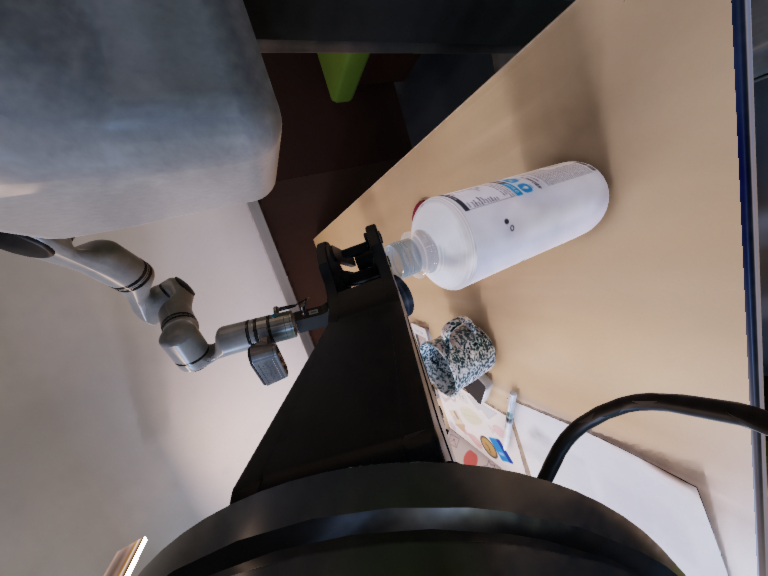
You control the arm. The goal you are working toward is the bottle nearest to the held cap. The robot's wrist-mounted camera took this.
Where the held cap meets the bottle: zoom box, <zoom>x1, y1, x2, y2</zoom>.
<zoom>320, 200, 480, 360</zoom>
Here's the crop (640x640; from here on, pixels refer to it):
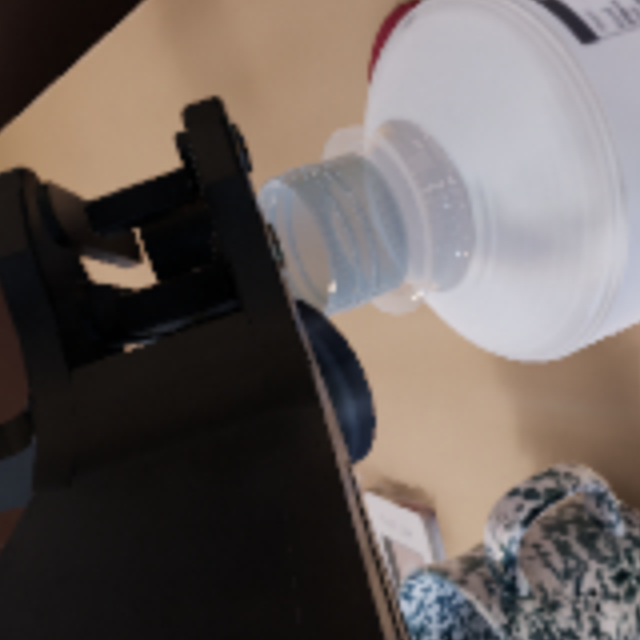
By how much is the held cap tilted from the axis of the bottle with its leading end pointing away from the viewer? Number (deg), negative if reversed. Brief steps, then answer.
If it were straight, the held cap would be seen about 66° from end-on
It's seen about 58° from end-on
Its back end leans 66 - 58 = 8° toward the viewer, so its leading end points away from the viewer
Answer: 8
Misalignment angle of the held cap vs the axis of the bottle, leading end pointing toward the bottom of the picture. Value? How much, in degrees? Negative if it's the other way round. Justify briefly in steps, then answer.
Leading end at (311, 380)
10 mm back along its center line: (264, 406)
If it were straight, that would be at (259, 402)
The difference has a component of 5.3 px toward the bottom of the picture
At about 6.24 px/mm, that's 5.3 / 6.24 = 0.8 mm
Its back end leans asin(0.8 / 10) = 5° that way, so its leading end points toward the top of the picture
Answer: -5
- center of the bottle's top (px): (291, 250)
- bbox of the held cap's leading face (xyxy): [252, 293, 377, 464]
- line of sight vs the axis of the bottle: 64 deg
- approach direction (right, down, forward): [0.86, -0.34, 0.37]
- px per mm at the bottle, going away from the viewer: 2.7
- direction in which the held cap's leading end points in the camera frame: [0.77, -0.40, 0.49]
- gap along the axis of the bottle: 4.4 mm
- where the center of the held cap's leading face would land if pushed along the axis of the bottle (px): (334, 371)
